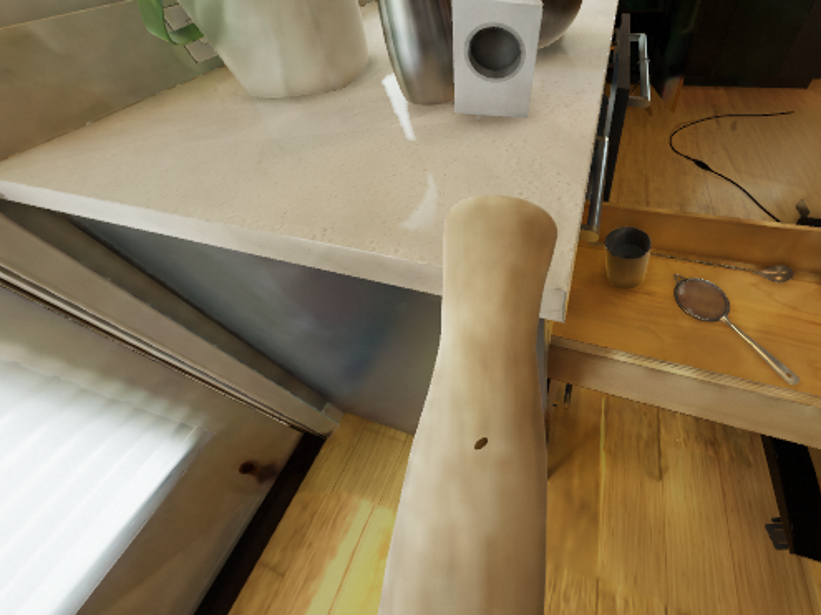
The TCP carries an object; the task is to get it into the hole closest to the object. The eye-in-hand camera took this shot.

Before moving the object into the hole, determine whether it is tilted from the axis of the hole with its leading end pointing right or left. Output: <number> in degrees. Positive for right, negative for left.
+4
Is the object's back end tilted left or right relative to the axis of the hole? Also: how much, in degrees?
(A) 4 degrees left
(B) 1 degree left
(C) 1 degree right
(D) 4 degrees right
A
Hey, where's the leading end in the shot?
(502, 218)
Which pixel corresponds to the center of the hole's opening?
(494, 54)
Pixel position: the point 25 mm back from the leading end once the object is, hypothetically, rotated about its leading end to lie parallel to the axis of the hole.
(501, 267)
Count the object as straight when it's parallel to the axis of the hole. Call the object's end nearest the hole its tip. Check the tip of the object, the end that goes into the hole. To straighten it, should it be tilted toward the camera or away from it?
Away from it
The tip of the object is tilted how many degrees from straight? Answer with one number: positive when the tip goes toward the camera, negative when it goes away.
+16°
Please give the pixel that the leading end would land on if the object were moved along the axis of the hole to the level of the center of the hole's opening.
(502, 55)
